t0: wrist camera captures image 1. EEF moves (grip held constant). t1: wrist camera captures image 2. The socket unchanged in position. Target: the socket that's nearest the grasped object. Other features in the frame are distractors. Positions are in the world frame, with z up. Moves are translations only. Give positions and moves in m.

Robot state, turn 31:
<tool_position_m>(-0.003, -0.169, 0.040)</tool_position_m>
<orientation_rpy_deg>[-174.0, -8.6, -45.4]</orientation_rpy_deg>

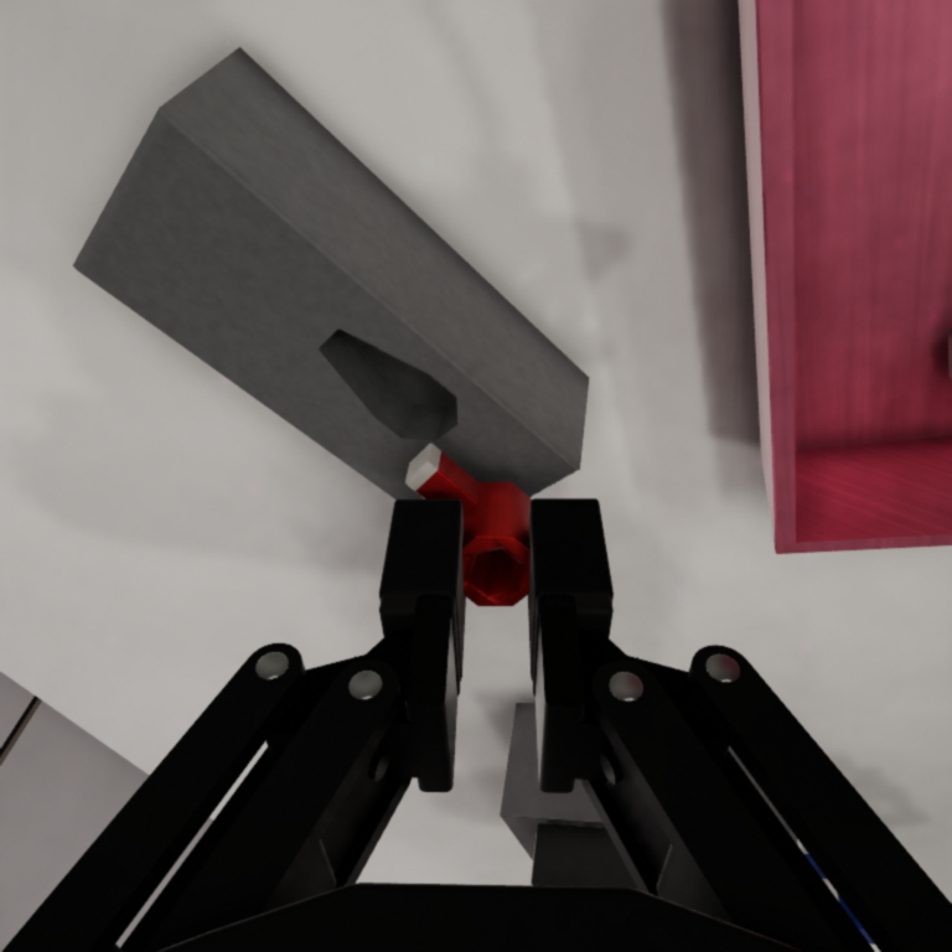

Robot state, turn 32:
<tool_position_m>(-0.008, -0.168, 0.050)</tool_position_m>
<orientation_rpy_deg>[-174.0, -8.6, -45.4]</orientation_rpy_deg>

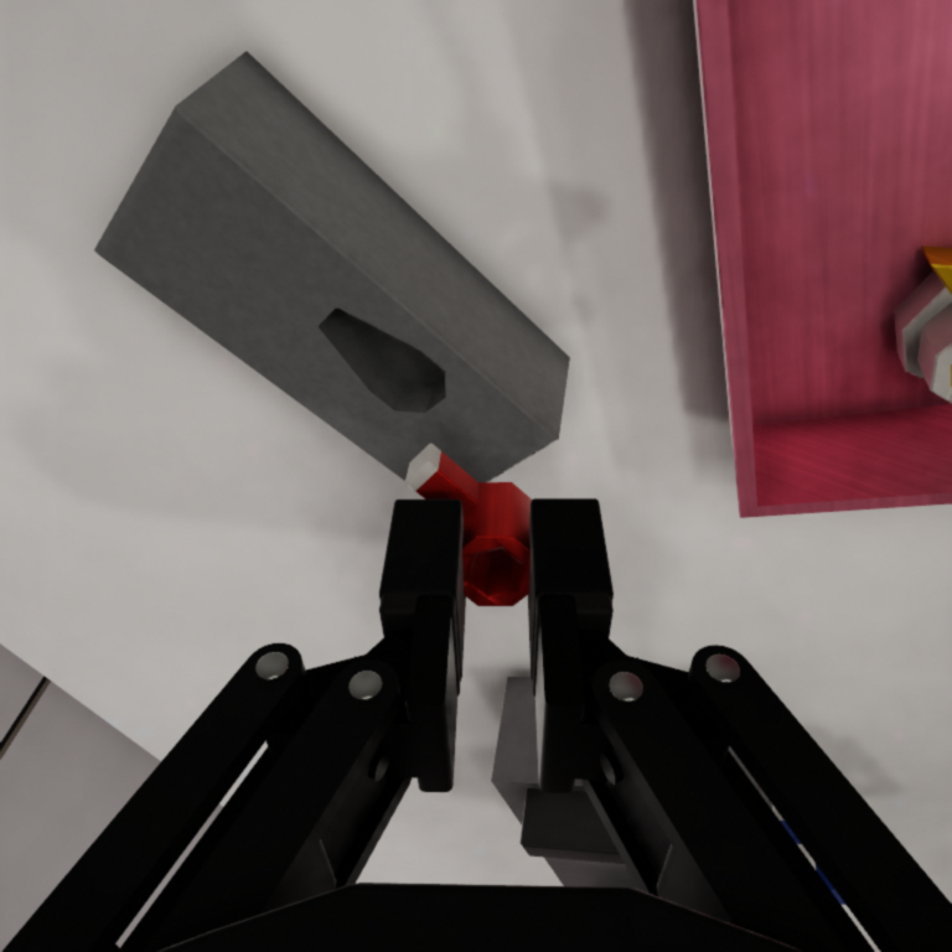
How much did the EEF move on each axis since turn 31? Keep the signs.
(-0.005, 0.001, 0.010)

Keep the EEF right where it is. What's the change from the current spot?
(0.000, 0.000, 0.000)

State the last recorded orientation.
[-174.0, -8.6, -45.4]
